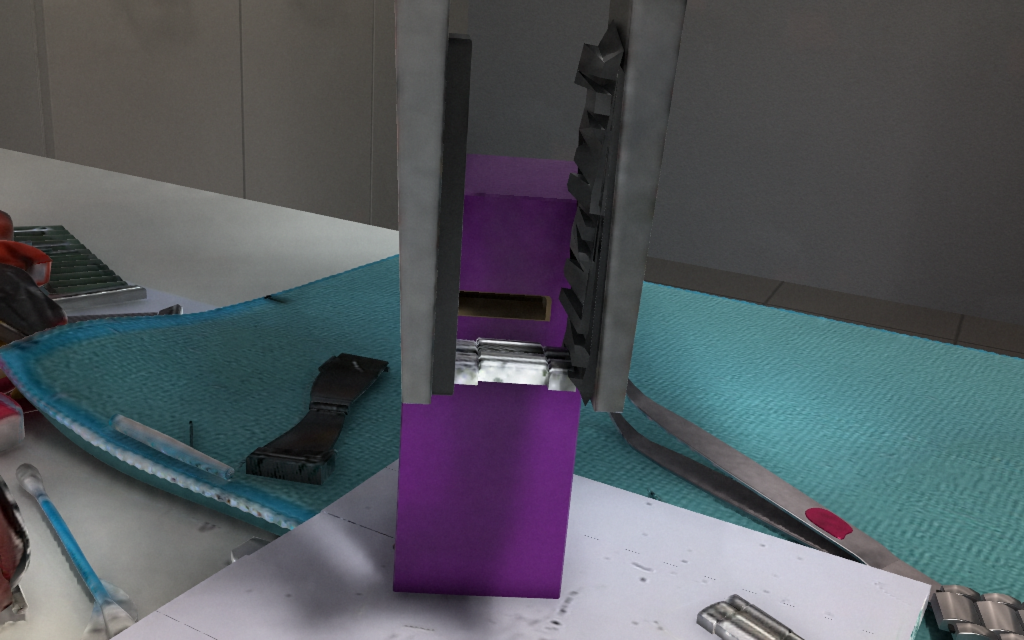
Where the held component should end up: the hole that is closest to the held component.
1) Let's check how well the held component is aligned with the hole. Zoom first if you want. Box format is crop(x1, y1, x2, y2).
crop(400, 200, 640, 440)
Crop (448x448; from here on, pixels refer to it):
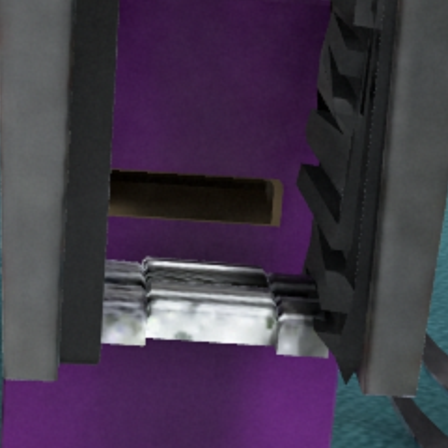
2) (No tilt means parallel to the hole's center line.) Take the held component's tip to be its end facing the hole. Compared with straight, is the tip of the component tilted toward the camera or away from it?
The tip is tilted 6° away from the camera.
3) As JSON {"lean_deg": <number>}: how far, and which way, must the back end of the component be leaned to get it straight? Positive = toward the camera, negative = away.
{"lean_deg": -6}
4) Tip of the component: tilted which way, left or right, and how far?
2° to the left
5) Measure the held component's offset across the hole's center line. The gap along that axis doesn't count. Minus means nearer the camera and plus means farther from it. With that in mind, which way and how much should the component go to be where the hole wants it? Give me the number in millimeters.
+1.7 mm
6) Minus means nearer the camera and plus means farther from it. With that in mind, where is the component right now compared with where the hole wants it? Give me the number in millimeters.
-1.7 mm
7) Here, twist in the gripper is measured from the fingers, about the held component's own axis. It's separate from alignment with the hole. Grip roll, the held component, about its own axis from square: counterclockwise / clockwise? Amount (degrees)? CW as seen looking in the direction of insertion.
1 degree clockwise
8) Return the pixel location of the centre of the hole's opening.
[171, 196]
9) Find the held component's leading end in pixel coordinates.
[201, 273]
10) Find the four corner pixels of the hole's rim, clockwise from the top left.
[71, 167], [275, 180], [271, 224], [68, 211]
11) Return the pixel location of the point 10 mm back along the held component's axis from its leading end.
[207, 309]
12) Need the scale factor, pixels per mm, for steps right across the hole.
10.8
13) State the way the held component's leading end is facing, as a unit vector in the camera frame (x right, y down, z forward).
[-0.05, -0.25, 0.97]
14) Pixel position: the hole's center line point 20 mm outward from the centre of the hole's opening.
[174, 276]
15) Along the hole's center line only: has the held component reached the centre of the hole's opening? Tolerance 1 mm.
No
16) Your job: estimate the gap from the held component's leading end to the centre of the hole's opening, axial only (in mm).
24.0
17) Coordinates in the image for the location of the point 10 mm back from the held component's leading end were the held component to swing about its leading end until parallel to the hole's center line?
[204, 321]
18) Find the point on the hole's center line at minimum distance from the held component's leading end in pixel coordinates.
[174, 294]
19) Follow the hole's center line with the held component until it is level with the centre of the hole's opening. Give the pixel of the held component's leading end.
[195, 177]
